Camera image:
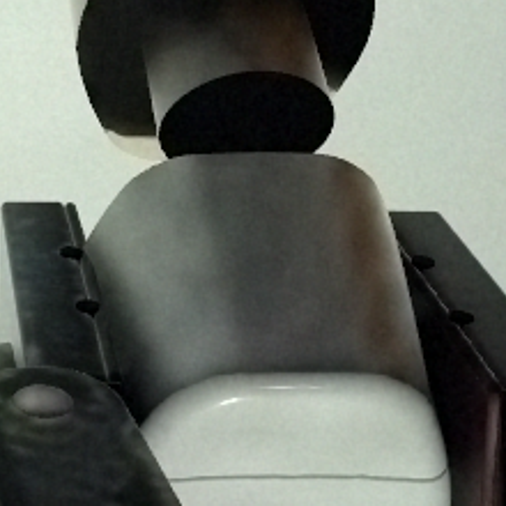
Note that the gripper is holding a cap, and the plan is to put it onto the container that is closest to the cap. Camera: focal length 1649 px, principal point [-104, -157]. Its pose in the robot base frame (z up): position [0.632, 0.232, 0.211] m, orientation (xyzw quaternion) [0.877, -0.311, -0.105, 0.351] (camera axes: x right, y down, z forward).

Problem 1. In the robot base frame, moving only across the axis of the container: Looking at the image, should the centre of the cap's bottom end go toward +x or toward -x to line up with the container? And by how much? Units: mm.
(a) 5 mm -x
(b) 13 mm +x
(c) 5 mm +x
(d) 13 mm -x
c
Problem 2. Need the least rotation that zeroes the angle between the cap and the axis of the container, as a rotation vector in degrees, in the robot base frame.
[5, -2, 0]
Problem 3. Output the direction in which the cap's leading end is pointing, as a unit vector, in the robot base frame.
[-0.03, -0.09, -1.00]
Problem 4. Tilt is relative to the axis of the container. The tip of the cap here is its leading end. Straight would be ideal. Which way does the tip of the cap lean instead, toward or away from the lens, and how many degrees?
Away from the lens, 5°
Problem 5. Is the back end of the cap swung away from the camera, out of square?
No
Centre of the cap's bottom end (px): [228, 314]
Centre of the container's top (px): [246, 128]
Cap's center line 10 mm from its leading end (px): [245, 408]
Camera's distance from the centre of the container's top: 17.6 cm
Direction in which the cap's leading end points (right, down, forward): [0.00, -0.61, 0.79]
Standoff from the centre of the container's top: 20 mm
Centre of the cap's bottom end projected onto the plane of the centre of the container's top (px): [192, 138]
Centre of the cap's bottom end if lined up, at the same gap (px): [287, 304]
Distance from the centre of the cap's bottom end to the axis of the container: 6 mm
